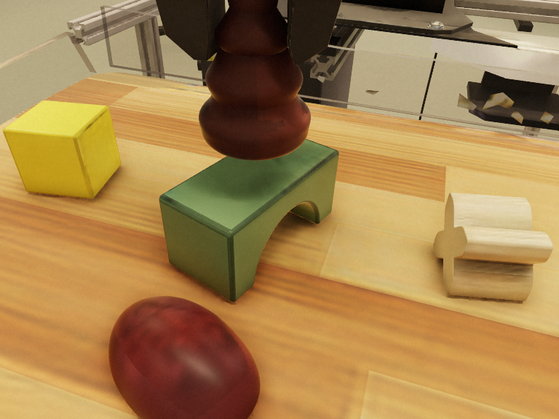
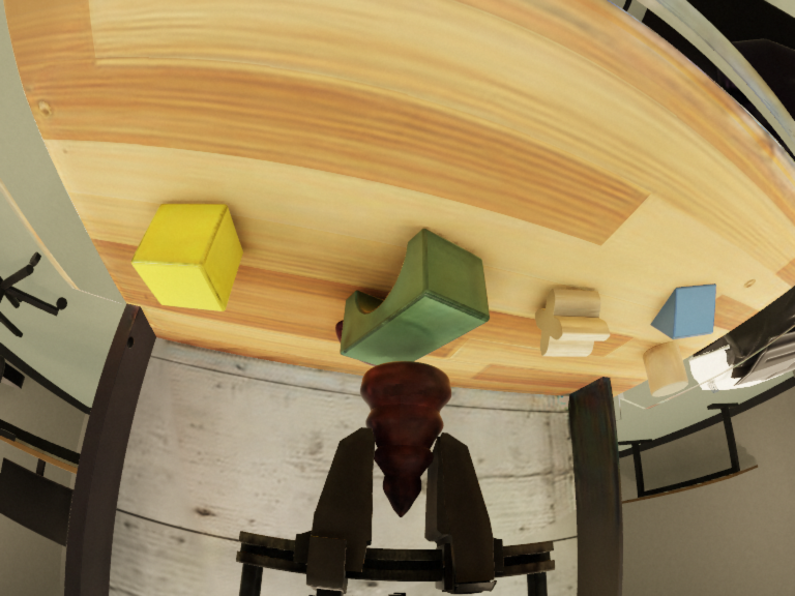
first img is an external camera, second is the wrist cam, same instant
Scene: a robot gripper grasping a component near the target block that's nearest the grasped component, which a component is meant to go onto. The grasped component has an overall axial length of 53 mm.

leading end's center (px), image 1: [255, 139]
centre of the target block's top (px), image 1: [256, 170]
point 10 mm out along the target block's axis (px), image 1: [256, 143]
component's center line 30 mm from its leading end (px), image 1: [253, 40]
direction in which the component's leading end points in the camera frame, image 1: [-0.02, 0.79, 0.61]
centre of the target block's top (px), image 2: [407, 340]
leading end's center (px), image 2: [406, 373]
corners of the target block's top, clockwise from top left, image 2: [338, 355], [425, 292], [492, 321], [396, 372]
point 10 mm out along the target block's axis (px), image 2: [407, 364]
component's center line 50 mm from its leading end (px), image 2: [401, 509]
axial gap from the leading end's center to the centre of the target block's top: 13 mm
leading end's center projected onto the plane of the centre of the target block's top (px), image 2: [407, 343]
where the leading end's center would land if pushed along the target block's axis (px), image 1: [255, 174]
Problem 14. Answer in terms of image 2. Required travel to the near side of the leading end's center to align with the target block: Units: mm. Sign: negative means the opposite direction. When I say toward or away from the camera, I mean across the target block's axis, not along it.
2
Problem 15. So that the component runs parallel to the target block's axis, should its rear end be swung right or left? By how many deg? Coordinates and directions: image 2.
right, 1°
